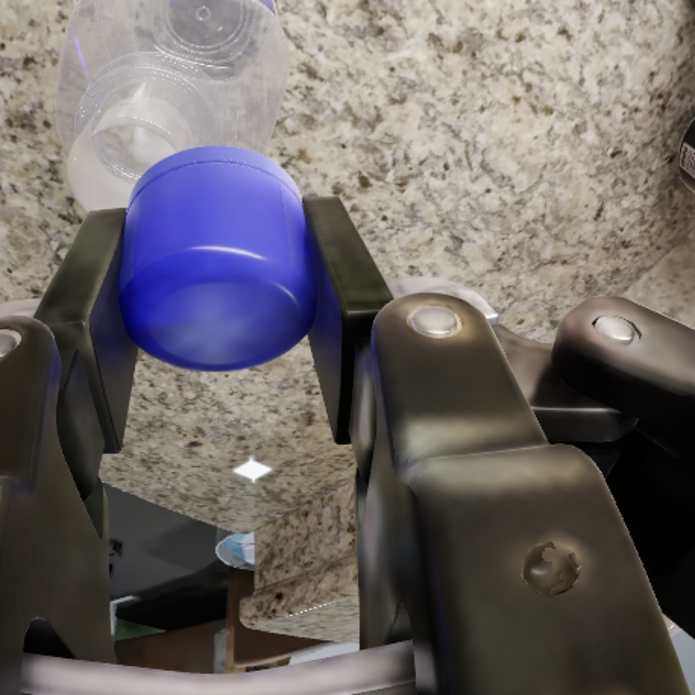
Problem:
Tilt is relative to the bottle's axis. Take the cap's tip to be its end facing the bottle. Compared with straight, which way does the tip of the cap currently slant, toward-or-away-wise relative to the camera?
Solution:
Toward the camera

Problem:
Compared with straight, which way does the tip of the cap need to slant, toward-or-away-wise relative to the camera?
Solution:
Away from the camera

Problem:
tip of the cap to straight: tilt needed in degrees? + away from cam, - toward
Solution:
+9°

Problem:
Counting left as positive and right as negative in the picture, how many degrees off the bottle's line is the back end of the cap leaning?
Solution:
-7°

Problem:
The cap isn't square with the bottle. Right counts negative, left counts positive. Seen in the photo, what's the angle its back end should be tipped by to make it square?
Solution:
7°

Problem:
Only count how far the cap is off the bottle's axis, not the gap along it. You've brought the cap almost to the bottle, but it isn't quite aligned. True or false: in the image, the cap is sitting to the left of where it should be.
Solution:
False
